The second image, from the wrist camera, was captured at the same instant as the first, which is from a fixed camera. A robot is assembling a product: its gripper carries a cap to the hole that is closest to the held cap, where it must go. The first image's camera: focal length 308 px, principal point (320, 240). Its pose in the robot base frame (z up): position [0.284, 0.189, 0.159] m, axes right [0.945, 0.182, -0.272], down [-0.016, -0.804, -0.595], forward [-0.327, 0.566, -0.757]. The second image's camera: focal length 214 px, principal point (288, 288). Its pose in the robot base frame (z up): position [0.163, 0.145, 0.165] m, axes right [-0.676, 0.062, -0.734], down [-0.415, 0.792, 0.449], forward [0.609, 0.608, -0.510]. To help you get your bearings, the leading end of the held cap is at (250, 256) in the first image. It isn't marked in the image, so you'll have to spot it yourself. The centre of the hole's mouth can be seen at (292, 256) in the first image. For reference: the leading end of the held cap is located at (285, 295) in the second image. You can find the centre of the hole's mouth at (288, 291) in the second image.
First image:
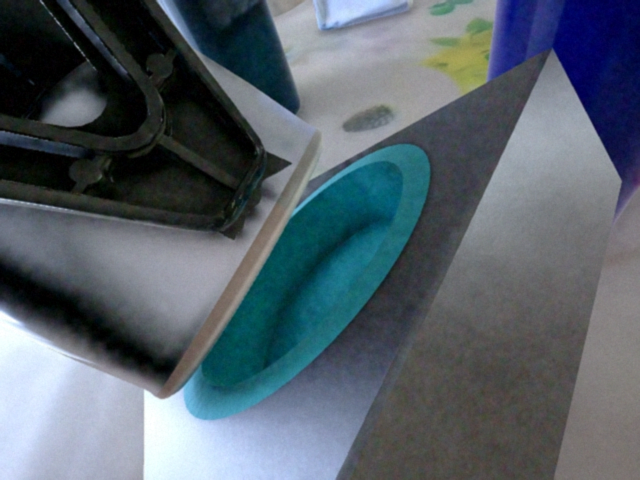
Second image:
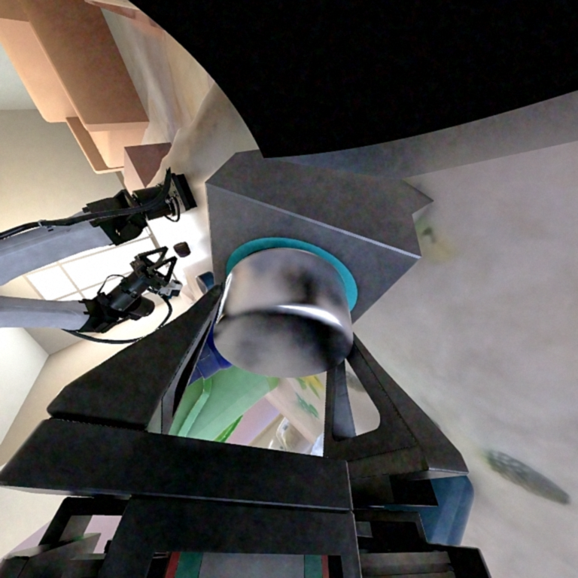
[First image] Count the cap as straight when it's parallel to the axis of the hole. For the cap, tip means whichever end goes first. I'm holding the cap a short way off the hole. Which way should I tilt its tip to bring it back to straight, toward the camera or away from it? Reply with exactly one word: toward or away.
away
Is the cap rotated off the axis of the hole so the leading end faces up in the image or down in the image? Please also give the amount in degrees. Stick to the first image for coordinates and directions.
Up, 11 deg
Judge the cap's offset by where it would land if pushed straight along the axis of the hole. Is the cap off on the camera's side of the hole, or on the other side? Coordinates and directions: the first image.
the camera's side
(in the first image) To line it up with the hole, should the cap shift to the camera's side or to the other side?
the other side
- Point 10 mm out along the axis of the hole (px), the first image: (265, 233)
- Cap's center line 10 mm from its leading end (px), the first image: (215, 236)
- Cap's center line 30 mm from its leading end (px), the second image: (283, 338)
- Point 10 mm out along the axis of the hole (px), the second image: (285, 303)
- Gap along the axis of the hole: 10 mm
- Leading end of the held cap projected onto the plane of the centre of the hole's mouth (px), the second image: (289, 283)
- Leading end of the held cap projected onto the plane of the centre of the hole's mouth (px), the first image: (278, 279)
